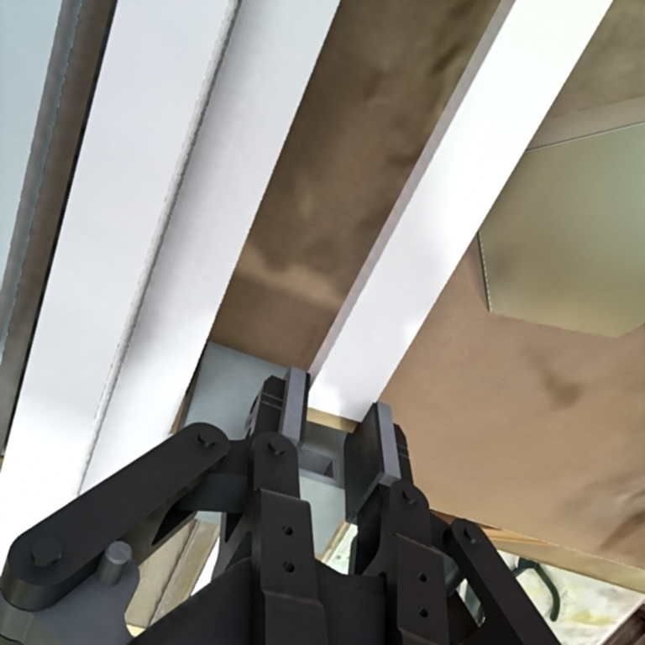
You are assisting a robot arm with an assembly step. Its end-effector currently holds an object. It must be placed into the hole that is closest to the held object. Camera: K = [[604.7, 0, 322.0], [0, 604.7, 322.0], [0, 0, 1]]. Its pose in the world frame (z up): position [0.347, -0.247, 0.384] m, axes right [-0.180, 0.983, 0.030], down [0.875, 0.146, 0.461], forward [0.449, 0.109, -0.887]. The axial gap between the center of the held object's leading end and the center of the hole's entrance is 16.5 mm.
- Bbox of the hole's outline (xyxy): [269, 439, 333, 478]
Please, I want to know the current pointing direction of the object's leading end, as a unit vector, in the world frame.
[0.97, -0.25, 0.02]
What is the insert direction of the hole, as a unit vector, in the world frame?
[0.97, -0.23, 0.00]
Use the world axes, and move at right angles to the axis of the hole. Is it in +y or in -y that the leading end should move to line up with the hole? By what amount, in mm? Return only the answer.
-y, 0.8 mm
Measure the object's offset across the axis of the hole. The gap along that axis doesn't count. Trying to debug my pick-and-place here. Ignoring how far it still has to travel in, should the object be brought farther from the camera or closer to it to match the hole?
Closer
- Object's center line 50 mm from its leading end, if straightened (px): [389, 296]
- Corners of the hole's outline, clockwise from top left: [270, 439], [332, 459], [333, 478], [269, 458]
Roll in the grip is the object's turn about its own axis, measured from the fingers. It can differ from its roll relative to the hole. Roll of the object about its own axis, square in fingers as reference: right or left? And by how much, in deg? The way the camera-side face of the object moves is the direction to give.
Right, 8°
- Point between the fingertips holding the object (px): [327, 418]
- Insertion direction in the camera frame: [-0.40, 0.82, 0.41]
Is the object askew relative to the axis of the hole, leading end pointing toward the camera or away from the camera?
Toward
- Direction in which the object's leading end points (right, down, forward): [-0.42, 0.82, 0.39]
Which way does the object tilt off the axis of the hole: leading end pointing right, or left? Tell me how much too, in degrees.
Left, 1°
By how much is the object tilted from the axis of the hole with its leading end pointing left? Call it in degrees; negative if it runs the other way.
1
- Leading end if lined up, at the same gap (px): [320, 423]
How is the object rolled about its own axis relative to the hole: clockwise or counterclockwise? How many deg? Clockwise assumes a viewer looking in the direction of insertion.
Counterclockwise, 6°
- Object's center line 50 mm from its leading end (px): [392, 296]
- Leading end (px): [322, 421]
